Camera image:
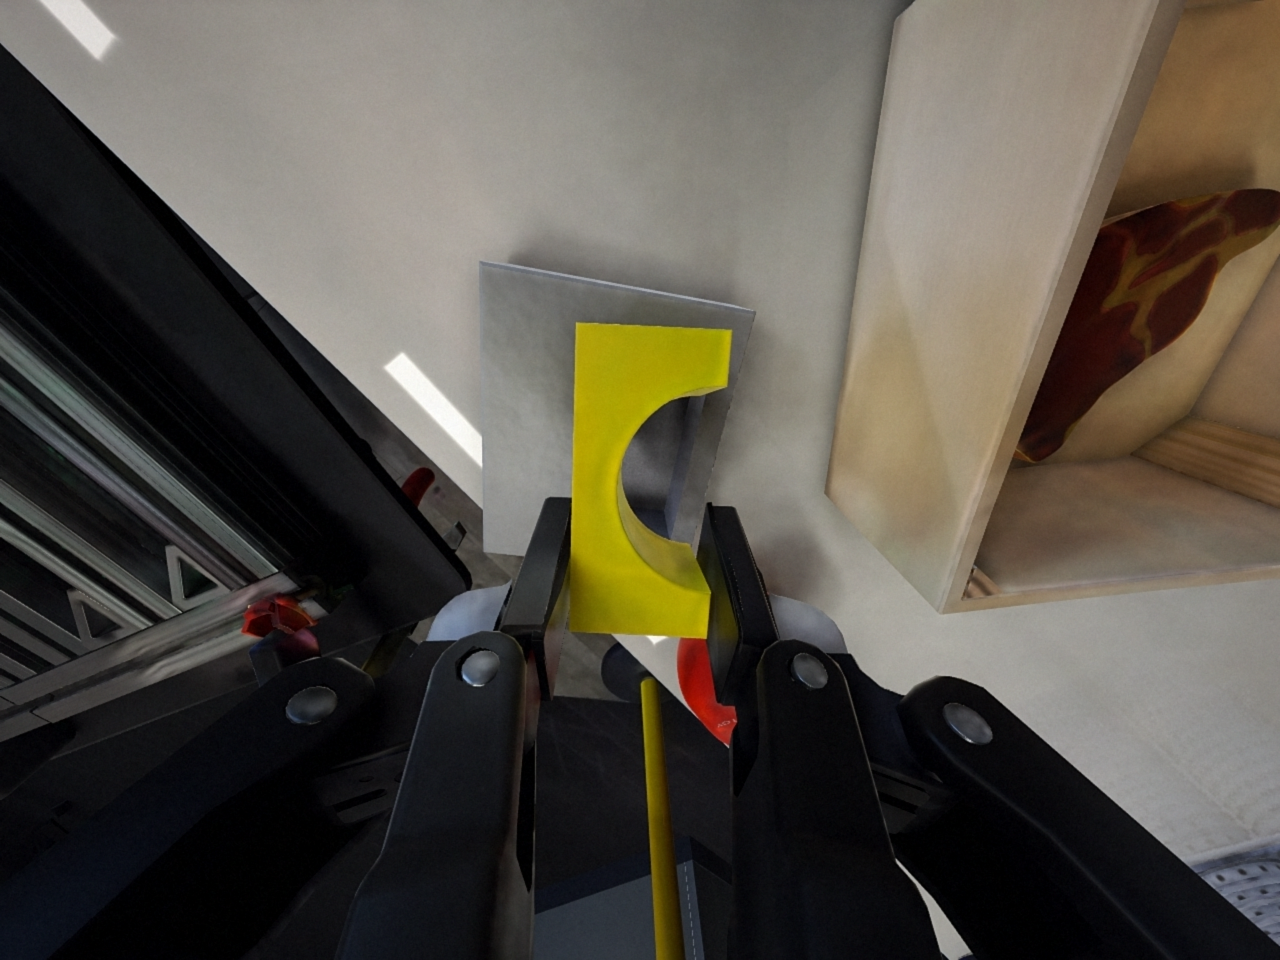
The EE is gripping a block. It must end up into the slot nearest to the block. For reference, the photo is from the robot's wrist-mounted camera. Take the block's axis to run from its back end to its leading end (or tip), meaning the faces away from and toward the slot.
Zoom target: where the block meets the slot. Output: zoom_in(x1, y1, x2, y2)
zoom_in(410, 230, 850, 670)
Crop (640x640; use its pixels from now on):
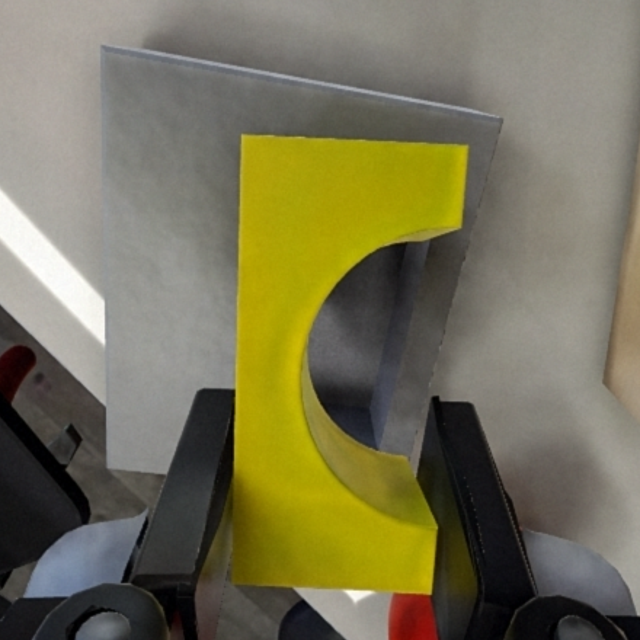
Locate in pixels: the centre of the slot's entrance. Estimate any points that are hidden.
(337, 323)
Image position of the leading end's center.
(337, 348)
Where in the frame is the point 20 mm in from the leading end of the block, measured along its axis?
(340, 364)
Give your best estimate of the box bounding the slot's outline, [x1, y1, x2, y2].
[250, 154, 444, 453]
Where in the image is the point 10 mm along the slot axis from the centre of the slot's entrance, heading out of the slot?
(340, 344)
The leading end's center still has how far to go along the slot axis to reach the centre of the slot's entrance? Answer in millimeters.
11 mm
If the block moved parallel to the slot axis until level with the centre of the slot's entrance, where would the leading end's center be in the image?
(335, 324)
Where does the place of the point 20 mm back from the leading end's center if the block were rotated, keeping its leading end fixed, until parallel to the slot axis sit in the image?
(344, 403)
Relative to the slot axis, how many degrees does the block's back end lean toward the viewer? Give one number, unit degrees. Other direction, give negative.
+18.6
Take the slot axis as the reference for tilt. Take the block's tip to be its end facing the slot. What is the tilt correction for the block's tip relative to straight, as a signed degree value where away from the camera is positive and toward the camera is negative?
-18.6°
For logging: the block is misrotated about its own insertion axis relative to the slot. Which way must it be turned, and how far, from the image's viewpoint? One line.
clockwise 6.0 degrees
